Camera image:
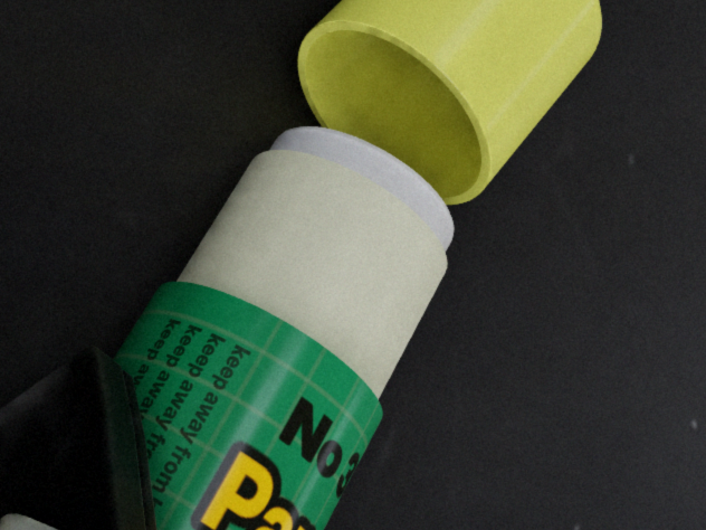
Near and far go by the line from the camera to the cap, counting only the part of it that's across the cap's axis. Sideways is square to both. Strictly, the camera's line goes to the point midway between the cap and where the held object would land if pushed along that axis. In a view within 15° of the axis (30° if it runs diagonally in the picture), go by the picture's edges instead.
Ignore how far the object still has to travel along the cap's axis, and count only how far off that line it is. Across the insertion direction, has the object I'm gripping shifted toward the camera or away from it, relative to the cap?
It has shifted toward the camera.

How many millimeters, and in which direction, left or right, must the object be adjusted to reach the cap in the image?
3.6 mm, left

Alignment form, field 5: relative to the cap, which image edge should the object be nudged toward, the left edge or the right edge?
Left edge

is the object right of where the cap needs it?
yes

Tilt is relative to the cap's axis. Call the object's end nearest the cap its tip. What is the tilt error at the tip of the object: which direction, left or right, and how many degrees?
Left, 11°

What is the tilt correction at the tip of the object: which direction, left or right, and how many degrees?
Right, 11°

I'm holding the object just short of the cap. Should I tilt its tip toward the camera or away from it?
Away from the camera.

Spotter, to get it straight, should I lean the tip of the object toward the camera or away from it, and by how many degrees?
Away from the camera, 5°
